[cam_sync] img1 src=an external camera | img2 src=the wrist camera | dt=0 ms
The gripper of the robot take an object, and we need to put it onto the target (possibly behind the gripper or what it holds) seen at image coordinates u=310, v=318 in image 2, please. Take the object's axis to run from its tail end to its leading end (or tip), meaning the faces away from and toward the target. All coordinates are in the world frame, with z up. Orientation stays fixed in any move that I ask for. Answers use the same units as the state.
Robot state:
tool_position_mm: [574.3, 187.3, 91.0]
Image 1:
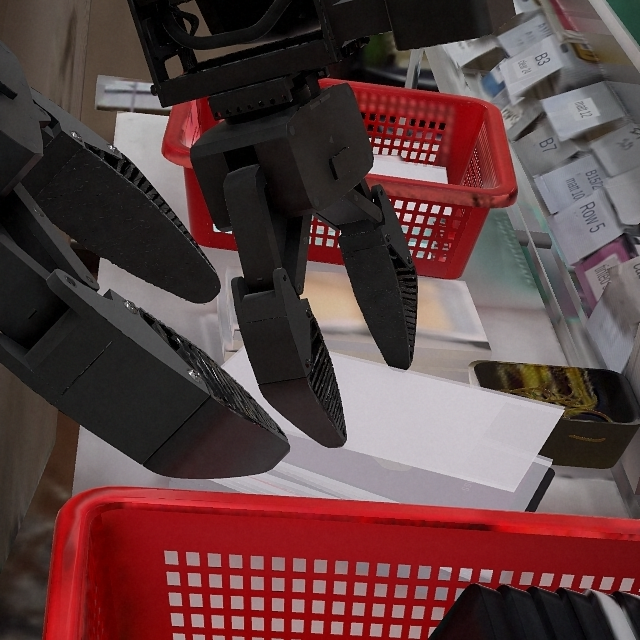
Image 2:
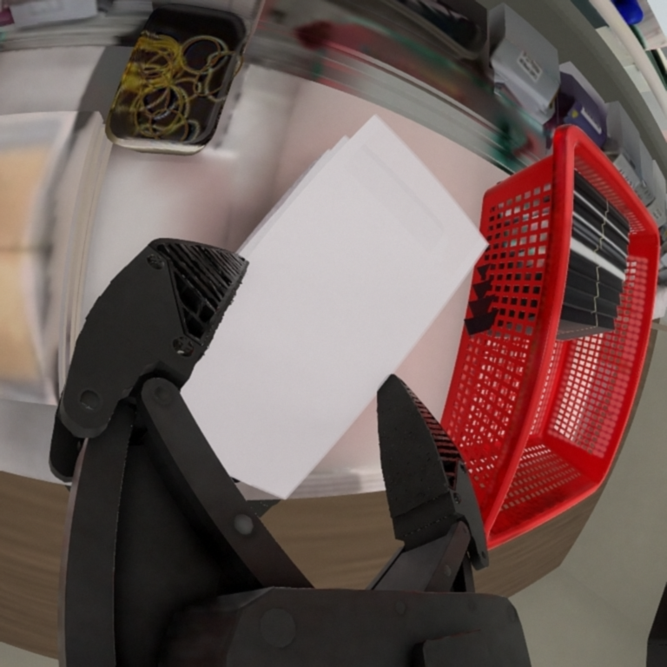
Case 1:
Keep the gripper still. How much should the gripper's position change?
[0.0, 0.0, 0.0]
